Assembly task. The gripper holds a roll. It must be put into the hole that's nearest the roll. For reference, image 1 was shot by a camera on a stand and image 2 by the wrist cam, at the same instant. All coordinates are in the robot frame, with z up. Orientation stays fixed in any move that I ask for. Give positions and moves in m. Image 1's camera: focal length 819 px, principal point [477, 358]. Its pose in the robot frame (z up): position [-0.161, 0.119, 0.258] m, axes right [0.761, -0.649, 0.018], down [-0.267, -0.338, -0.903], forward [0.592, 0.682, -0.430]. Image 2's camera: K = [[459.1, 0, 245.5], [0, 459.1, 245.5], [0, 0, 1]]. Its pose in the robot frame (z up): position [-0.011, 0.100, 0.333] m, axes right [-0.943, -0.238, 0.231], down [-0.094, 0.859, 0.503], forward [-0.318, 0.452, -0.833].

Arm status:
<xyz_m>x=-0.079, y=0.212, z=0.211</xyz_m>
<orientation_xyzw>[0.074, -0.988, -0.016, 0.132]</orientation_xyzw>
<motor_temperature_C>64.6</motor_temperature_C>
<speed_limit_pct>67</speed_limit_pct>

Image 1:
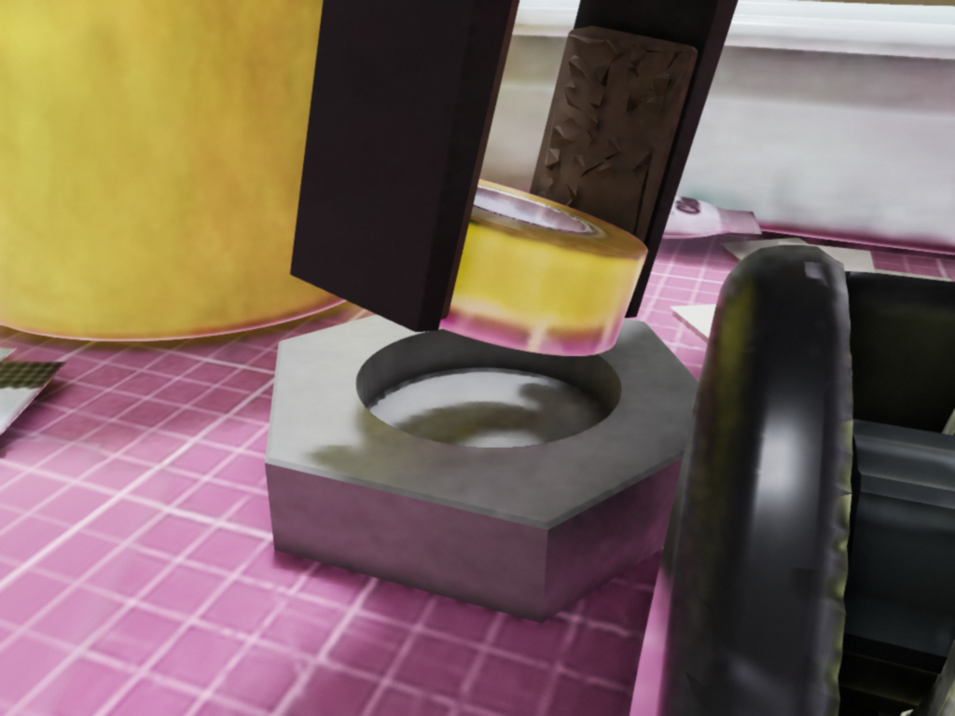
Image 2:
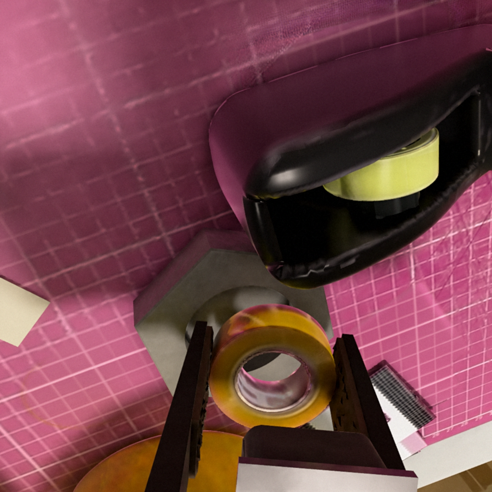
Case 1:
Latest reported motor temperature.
64.6 C
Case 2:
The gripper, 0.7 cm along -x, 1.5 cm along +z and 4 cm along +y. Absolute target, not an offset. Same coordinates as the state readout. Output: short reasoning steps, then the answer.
Now at x=-0.079, y=0.212, z=0.211
Move by x=-0.007, y=0.040, z=0.015
x: -0.079 - 0.007 = -0.086
y: 0.212 + 0.040 = 0.252
z: 0.211 + 0.015 = 0.226
Final answer: x=-0.086, y=0.252, z=0.226
